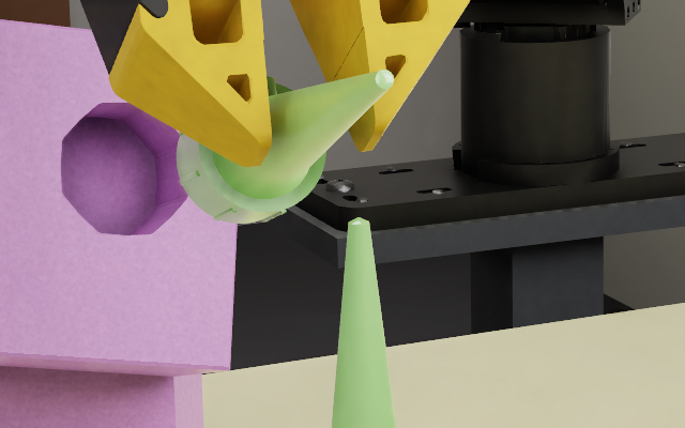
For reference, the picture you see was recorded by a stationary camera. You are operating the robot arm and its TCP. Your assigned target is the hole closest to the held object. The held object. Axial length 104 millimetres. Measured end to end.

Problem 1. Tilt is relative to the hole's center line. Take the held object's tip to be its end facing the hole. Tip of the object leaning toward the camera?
No
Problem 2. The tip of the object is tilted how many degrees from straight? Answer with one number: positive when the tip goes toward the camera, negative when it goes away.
-2.6°
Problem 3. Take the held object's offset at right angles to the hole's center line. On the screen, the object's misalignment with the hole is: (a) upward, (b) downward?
(b) downward
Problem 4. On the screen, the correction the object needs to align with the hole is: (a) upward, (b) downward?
(a) upward
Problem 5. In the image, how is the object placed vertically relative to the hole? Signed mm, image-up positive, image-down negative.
-7.4 mm
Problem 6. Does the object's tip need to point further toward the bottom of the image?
No
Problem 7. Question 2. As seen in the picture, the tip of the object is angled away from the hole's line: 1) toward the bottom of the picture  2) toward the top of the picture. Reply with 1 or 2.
1
